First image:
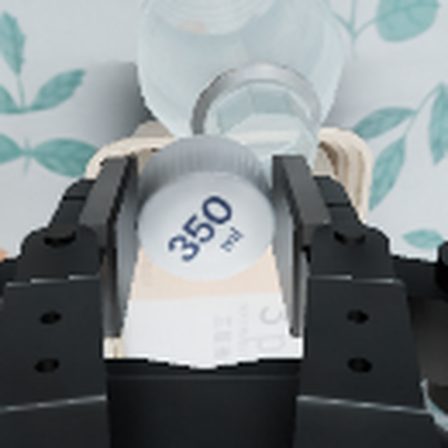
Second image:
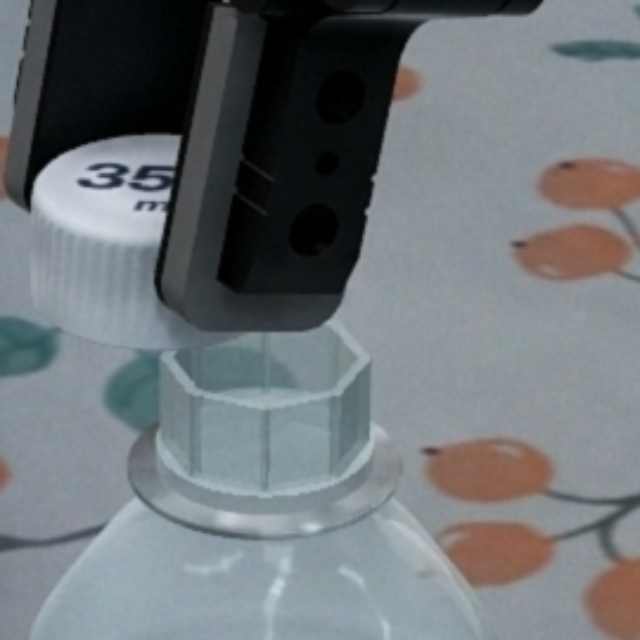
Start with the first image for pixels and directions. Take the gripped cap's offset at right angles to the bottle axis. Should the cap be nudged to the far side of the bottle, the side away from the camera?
No
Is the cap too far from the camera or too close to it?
Too far from the camera, by 3.2 mm.
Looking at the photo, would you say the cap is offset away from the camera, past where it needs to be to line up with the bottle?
Yes
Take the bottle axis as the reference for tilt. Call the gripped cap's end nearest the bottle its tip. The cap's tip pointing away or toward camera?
away
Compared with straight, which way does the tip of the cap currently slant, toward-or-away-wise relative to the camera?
Away from the camera
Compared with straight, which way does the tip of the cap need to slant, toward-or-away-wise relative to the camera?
Toward the camera
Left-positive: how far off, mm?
15.5 mm
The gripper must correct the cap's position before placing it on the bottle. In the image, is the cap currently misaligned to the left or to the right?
To the left
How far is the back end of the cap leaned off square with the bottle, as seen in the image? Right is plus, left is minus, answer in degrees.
-2°
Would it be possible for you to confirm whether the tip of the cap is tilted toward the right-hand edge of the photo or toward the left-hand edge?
It is tilted toward the right-hand edge.
